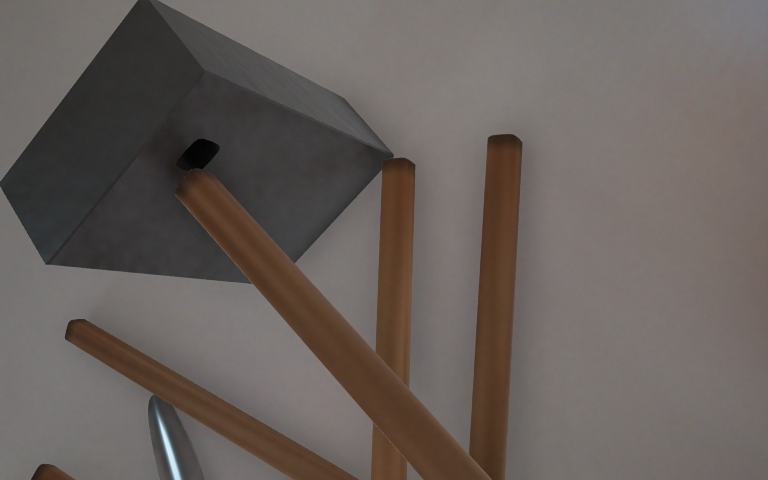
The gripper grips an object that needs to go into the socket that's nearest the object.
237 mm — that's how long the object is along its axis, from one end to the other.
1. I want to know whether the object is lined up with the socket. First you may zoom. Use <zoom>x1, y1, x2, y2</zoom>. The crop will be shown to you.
<zoom>110, 100, 300, 290</zoom>
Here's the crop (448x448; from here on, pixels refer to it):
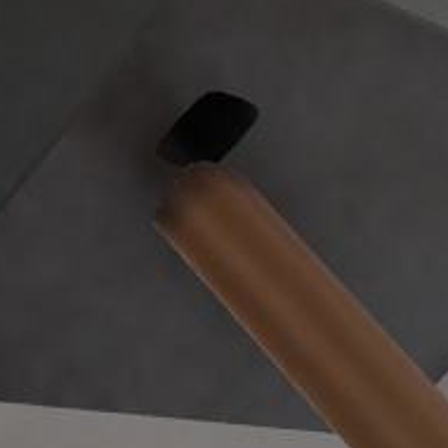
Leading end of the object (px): (193, 193)
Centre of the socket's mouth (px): (208, 131)
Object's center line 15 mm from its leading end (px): (292, 304)
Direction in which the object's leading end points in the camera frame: [-0.65, -0.66, 0.38]
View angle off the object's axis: 56°
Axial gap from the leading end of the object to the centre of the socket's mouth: 2.2 mm
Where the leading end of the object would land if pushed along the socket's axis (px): (180, 175)
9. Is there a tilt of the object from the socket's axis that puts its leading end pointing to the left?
Yes
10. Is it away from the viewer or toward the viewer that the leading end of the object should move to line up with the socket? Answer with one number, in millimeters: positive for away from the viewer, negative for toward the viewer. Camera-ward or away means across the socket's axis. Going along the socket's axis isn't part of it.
-3.1
